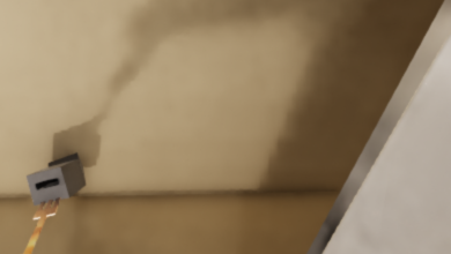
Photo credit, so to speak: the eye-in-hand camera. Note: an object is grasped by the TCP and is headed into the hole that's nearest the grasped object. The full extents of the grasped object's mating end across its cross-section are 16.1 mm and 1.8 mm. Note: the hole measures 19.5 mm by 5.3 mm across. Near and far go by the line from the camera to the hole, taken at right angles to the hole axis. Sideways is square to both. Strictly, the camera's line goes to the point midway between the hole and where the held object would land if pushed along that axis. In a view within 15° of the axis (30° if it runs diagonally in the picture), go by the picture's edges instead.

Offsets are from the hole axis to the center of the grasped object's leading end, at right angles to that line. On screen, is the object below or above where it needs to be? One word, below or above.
below
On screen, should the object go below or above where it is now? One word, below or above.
above
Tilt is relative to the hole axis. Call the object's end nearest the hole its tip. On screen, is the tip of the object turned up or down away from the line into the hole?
up
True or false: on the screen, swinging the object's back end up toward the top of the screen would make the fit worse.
False
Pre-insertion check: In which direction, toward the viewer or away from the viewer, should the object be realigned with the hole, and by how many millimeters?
Away from the viewer, 2 mm
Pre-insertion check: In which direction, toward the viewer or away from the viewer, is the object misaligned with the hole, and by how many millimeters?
Toward the viewer, 2 mm
